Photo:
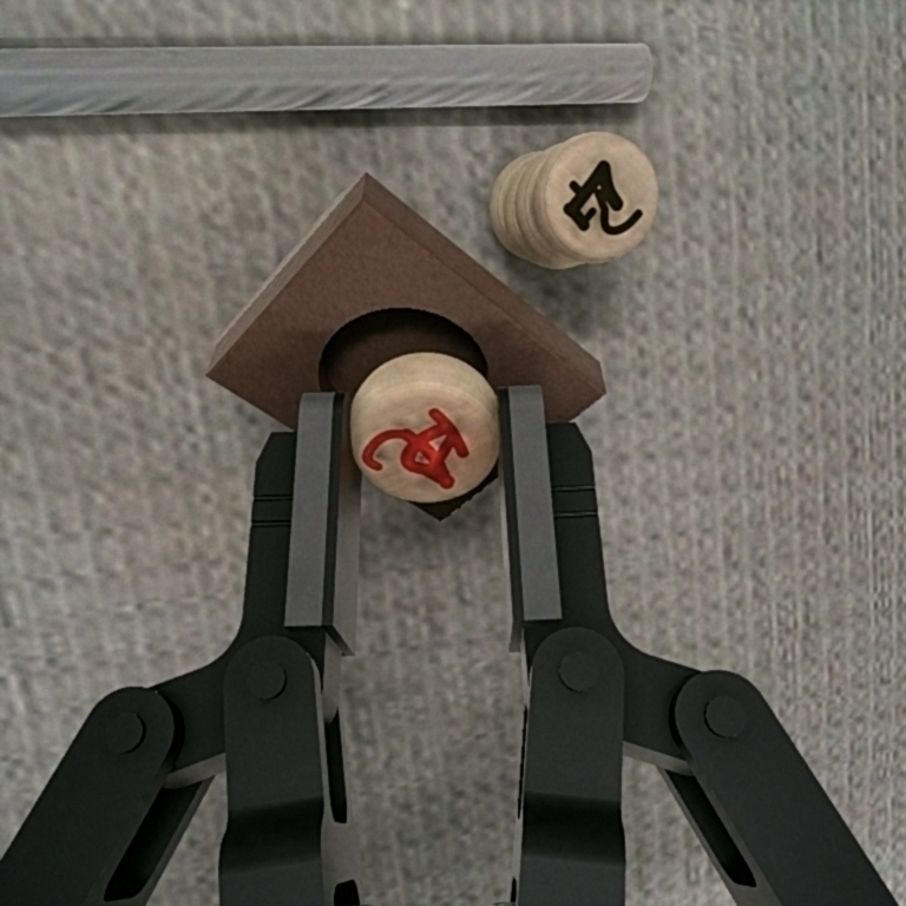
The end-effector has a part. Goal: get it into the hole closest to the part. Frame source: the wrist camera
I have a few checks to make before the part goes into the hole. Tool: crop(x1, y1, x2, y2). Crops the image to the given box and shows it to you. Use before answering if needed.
crop(290, 220, 650, 580)
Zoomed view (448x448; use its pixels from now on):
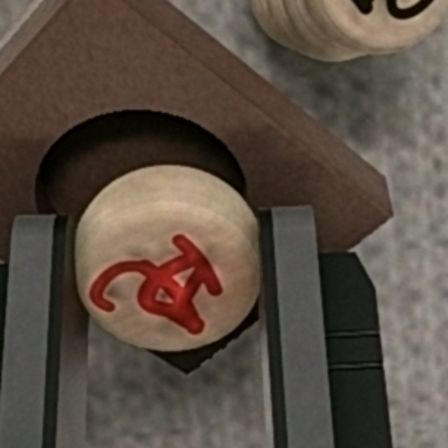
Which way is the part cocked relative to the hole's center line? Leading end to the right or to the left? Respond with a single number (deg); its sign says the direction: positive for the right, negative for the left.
0
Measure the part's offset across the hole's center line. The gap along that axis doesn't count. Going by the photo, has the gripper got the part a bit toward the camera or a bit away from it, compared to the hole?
A bit toward the camera, 1.7 mm.
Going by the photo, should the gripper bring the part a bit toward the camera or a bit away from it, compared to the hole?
A bit away from the camera, 1.7 mm.
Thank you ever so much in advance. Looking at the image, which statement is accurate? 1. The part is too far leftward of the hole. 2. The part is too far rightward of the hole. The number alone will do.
2
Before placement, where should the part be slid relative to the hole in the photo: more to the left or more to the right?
It should be slid more to the left.
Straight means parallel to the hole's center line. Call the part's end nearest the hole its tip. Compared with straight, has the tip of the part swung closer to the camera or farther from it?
farther
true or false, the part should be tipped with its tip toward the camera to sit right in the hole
true
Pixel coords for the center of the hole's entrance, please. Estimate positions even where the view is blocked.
(141, 200)
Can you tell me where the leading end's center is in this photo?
(170, 236)
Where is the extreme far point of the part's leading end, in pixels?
(165, 305)
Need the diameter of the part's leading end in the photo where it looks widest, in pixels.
175 px
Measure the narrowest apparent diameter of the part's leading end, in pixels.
144 px
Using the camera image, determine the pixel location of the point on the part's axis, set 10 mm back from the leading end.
(168, 279)
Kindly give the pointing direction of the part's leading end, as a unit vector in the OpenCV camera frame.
[0.00, -0.60, 0.80]
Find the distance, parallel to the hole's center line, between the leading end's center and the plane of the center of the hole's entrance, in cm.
0.99 cm
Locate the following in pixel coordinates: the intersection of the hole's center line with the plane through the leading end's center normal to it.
(138, 244)
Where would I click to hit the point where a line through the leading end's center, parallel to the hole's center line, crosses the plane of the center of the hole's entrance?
(171, 192)
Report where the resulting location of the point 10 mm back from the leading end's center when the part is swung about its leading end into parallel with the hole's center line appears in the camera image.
(168, 285)
